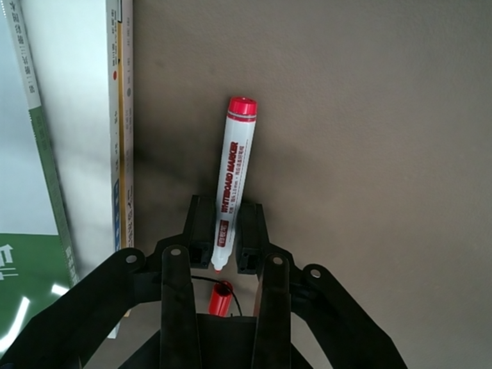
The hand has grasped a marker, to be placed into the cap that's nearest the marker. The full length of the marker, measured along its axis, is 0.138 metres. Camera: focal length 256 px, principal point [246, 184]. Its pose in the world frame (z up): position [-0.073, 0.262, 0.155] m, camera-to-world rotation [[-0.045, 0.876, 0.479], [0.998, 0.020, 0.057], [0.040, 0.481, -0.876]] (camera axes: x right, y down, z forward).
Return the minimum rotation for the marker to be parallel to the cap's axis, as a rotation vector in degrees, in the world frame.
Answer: [0, -1, -3]
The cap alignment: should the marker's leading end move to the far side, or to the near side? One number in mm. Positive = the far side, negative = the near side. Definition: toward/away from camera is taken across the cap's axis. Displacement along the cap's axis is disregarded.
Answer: -1.2
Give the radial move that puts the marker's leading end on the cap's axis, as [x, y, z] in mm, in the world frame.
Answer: [1.4, 7.8, 2.5]
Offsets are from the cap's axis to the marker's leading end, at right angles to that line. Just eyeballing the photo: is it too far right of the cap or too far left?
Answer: It's too far left.
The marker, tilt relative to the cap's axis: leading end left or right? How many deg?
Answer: 3° right
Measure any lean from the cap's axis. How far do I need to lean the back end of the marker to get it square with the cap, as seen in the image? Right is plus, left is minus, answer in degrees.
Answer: 3°
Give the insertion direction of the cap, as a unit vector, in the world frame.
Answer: [0.98, -0.18, 0.00]
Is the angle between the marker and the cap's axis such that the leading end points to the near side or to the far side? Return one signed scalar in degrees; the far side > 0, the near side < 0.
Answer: 2
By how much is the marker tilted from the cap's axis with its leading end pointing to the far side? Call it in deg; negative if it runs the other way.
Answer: 2
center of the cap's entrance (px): [223, 288]
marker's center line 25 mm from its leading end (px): [220, 249]
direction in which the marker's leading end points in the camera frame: [-0.16, 0.86, 0.49]
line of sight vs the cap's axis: 40°
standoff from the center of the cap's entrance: 14.9 mm
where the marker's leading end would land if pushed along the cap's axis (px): [214, 284]
